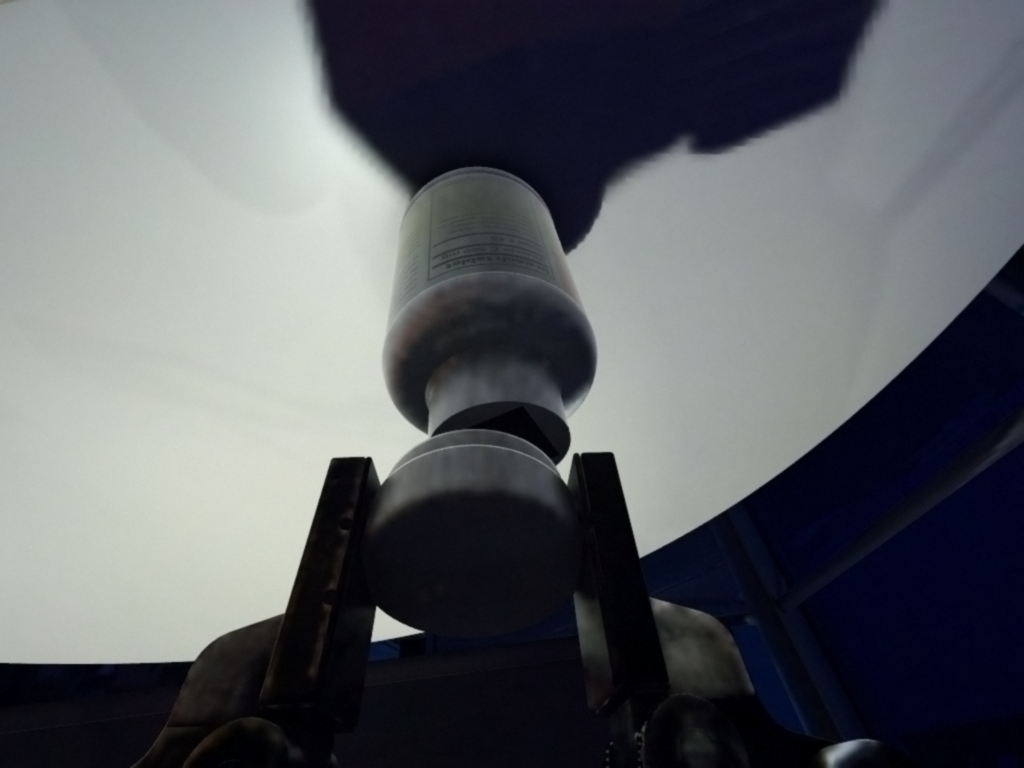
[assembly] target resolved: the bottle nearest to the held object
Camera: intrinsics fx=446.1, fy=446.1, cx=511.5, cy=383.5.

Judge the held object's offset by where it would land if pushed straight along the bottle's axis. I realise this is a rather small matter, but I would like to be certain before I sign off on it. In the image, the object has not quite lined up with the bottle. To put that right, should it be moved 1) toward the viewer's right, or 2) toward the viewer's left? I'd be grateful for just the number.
1
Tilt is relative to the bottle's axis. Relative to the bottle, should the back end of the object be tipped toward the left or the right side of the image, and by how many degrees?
Toward the right side, 3 degrees
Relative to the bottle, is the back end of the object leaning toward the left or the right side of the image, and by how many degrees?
Toward the left side, 3 degrees
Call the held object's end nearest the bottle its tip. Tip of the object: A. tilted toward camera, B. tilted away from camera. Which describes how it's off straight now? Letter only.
B
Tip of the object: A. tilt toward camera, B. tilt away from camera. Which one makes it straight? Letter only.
A
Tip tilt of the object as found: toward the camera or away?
As found, the tip is tilted 15° away from the camera.
